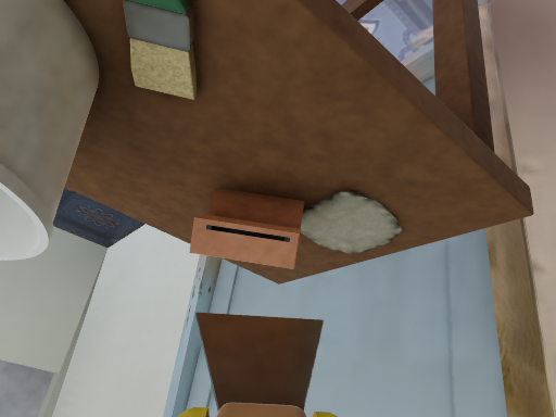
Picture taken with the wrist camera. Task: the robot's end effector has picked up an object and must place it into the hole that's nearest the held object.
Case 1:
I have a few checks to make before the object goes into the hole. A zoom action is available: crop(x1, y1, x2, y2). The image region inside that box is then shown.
crop(160, 167, 410, 417)
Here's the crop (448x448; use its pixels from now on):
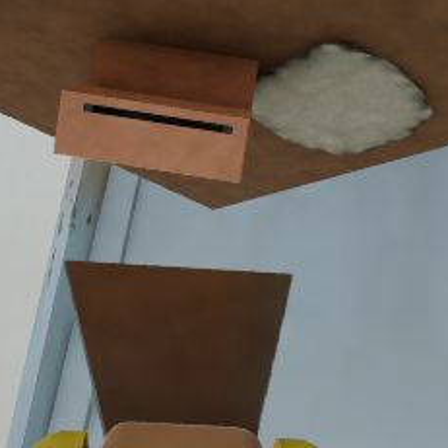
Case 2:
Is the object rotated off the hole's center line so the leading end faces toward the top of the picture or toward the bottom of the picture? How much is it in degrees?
up, 1 deg
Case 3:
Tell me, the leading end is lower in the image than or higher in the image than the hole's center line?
lower
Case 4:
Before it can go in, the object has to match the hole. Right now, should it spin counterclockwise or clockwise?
clockwise
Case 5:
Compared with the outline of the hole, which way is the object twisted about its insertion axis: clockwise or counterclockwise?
It's twisted counterclockwise.
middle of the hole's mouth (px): (157, 118)
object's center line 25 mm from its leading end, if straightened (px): (168, 298)
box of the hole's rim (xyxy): [91, 104, 224, 132]
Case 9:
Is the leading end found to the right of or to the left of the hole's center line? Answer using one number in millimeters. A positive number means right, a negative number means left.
+26.7
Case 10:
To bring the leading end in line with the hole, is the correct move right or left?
left
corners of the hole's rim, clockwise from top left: (92, 104), (224, 125), (222, 132), (91, 112)
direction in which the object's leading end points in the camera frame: [-0.04, -0.04, 1.00]
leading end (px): (179, 270)
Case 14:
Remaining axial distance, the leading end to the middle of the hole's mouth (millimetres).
Hard to tell when looking along the axis: probably 129 to 167 mm. A side view would settle it.
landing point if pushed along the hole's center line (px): (213, 177)
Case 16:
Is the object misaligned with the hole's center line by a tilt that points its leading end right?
no
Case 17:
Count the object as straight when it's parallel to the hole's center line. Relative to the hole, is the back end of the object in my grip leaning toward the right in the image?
Yes
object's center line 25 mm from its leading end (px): (179, 299)
